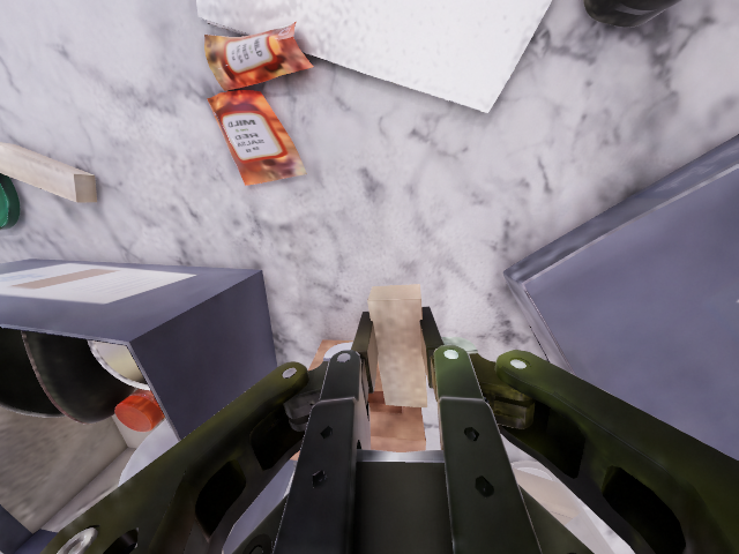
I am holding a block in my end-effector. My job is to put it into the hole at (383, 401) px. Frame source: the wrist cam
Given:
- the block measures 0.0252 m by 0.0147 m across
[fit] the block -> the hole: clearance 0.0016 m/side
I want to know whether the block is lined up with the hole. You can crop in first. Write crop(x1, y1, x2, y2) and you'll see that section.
crop(300, 254, 600, 554)
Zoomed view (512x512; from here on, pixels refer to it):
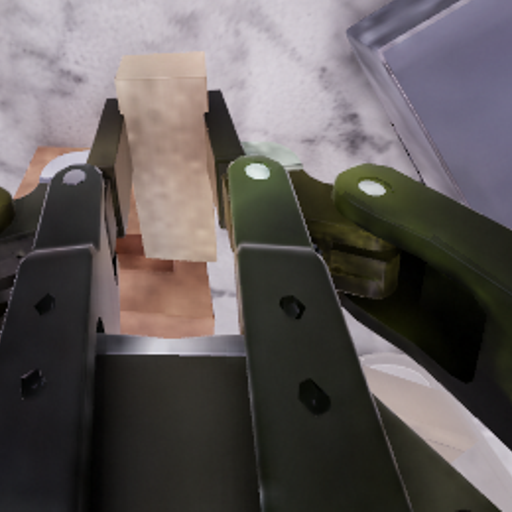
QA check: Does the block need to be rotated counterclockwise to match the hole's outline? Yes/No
Yes
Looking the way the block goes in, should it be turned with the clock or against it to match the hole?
Against it
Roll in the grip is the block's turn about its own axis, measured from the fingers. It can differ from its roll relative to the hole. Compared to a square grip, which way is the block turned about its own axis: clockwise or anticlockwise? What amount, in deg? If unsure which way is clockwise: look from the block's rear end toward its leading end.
5° clockwise
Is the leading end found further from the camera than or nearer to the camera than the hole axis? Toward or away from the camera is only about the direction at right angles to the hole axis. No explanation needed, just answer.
Nearer
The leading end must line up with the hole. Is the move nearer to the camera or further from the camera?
Further
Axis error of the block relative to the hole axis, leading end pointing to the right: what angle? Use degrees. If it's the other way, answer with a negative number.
6
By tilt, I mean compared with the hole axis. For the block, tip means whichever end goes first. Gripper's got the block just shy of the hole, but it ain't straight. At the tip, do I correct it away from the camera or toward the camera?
Toward
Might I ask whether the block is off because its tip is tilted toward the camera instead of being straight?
No
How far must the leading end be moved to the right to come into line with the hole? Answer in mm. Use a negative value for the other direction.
-15.7
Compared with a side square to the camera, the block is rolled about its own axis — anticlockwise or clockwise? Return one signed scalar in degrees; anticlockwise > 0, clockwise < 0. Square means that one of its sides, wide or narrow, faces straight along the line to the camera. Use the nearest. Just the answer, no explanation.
-7
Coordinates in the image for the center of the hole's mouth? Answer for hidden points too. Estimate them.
[141, 251]
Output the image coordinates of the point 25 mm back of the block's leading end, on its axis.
[175, 192]
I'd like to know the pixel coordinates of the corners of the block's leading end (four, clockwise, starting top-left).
[149, 223], [215, 226], [217, 263], [145, 258]
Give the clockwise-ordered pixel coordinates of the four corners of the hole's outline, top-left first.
[111, 232], [173, 235], [175, 272], [106, 268]
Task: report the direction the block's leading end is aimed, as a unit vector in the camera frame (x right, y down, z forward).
[0.15, 0.90, 0.41]
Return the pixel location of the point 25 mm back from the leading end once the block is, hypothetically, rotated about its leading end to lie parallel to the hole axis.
[183, 187]
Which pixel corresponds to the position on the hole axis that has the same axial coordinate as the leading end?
[140, 209]
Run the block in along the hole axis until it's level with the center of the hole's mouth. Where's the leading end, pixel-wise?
[179, 286]
